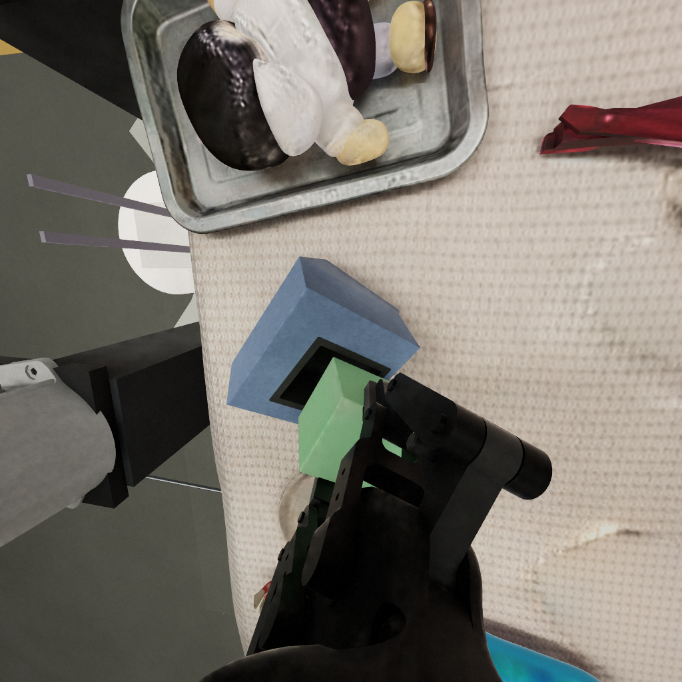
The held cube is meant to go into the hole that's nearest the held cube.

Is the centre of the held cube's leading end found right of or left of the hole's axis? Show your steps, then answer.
Leading end at [348, 401], hole at [330, 384]
Gap along the axis ≈ 11.9 mm
Pushed straight in, it lands at [344, 388]
Its miss has a component of 12.5 px right
Scale that way ≈ 1.44 px/mm
Offset = 12.5 / 1.44 = 8.7 mm
Final answer: Right

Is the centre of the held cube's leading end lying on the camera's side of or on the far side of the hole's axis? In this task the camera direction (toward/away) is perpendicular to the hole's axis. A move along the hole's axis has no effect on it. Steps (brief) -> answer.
Leading end at [348, 401], hole at [330, 384]
Gap along the axis ≈ 11.9 mm
Pushed straight in, it lands at [344, 388]
Its miss has a component of 6.9 px away from the camera
Scale that way ≈ 0.99 px/mm
Offset = 6.9 / 0.99 = 7.0 mm
Final answer: Far side

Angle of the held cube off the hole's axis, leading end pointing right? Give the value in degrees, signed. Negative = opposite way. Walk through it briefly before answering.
Leading end at [348, 401]
30 mm back along its center line: [355, 429]
If it were straight, that would be at [358, 439]
The difference has a component of 1.0 px left
At about 1.7 px/mm, that's 1.0 / 1.7 = 0.6 mm
Its rear end leans asin(0.6 / 30) = 1° that way, so its leading end points right
Final answer: 1

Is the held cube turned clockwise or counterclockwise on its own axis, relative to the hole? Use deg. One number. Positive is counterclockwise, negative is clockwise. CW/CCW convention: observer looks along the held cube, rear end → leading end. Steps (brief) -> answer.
Across its leading end, its midline runs from [314, 387] to [379, 413]
Matched to the hole, that would run from [316, 384] to [377, 416]
So it's rolled about 5° counterclockwise
Final answer: 5

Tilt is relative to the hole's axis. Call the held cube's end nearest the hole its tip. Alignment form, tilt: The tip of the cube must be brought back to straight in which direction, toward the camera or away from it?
The tip must be brought back 17° toward the camera.
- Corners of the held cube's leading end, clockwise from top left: [332, 355], [398, 384], [361, 441], [298, 417]
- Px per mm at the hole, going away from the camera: 1.0
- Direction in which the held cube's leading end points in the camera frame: [-0.12, -0.36, 0.93]
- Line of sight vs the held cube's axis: 33 degrees
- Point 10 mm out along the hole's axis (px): [333, 395]
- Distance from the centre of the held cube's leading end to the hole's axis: 11.2 mm
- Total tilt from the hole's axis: 17 degrees
